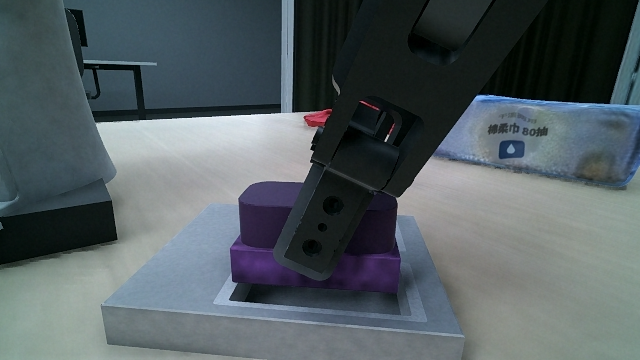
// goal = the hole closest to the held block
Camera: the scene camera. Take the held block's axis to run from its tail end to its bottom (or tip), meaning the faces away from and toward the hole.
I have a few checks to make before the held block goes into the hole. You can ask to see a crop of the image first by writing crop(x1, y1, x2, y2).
crop(120, 10, 470, 360)
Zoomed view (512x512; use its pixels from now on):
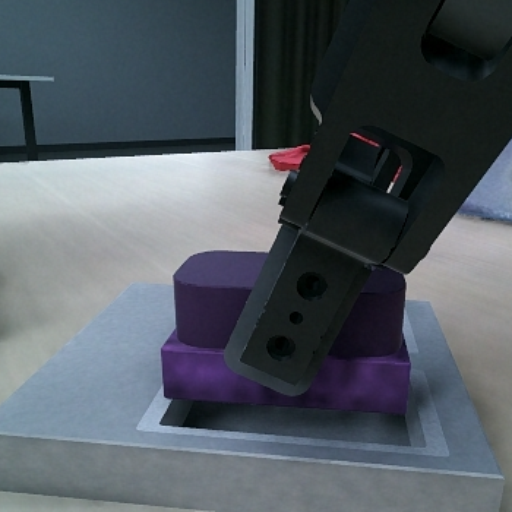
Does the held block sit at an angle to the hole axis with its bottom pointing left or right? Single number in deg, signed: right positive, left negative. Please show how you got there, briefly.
Bottom at (288, 375)
10 mm back along its center line: (289, 343)
If it were straight, that would be at (289, 343)
The difference has a component of 0.8 px left
At about 3.58 px/mm, that's 0.8 / 3.58 = 0.2 mm
Its tail end leans asin(0.2 / 10) = 1° that way, so its bottom points right
=> +1
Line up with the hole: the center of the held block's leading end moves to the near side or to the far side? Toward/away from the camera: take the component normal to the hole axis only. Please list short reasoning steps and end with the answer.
Bottom at (288, 375), hole at (295, 396)
Gap along the axis ≈ 1.9 mm
Pushed straight in, it lands at (288, 380)
Its miss has a component of 15.4 px to the far side
Scale that way ≈ 1.98 px/mm
Offset = 15.4 / 1.98 = 7.8 mm
=> near side
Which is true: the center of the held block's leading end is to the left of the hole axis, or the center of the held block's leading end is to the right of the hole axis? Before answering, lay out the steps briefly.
Bottom at (288, 375), hole at (295, 396)
Gap along the axis ≈ 1.9 mm
Pushed straight in, it lands at (288, 380)
Its miss has a component of 7.9 px left
Scale that way ≈ 3.59 px/mm
Offset = 7.9 / 3.59 = 2.2 mm
=> left
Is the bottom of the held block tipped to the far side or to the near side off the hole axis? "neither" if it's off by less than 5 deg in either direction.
neither
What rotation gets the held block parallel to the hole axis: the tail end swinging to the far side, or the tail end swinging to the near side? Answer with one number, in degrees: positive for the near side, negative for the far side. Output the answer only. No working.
0
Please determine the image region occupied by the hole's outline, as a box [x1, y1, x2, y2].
[158, 357, 427, 448]
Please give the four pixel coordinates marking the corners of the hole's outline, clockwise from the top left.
(195, 357), (408, 373), (427, 448), (158, 425)
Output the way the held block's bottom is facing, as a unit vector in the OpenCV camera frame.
[-0.01, 0.95, 0.30]
